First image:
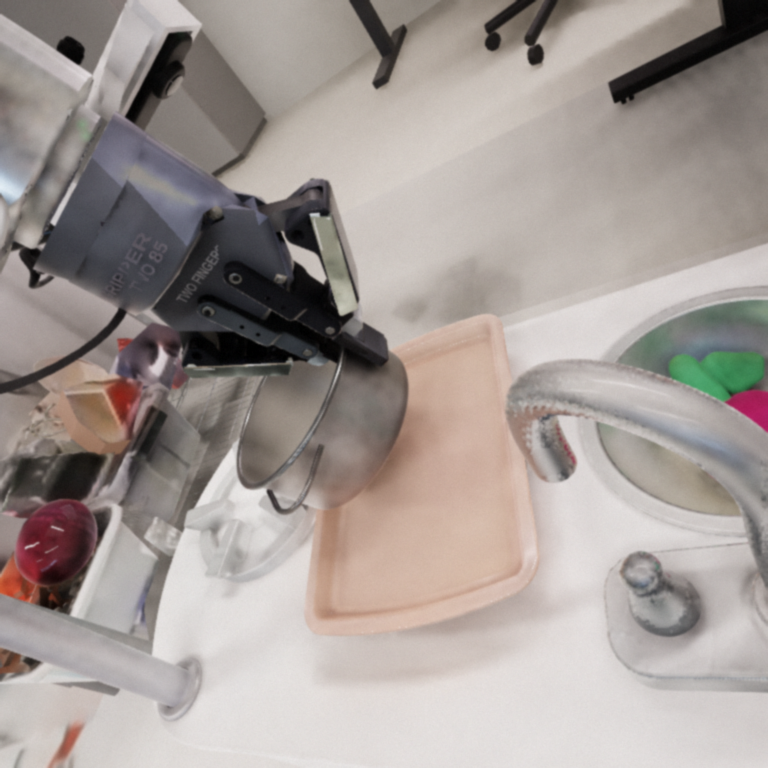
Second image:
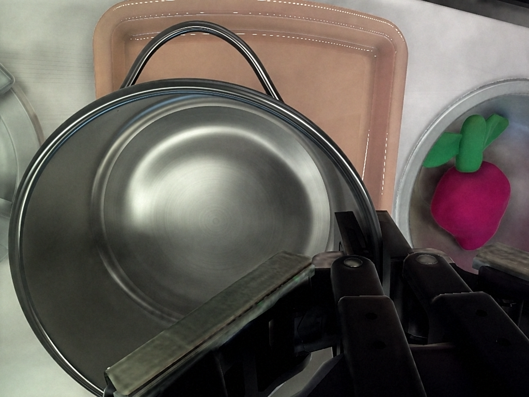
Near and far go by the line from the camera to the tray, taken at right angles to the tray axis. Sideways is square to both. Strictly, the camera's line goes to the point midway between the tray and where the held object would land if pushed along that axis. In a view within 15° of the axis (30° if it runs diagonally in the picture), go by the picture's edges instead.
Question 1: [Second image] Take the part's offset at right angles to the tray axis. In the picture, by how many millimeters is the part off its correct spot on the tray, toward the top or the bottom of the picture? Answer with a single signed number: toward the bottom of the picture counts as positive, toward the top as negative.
-15 mm

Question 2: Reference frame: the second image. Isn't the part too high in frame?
Yes

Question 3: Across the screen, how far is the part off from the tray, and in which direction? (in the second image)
26 mm to the left

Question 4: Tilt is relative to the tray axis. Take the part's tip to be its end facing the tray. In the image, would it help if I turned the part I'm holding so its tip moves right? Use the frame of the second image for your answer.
No

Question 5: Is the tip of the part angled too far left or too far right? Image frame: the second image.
Too far right

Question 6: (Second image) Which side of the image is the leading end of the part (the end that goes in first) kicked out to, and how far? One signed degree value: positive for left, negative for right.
-17°
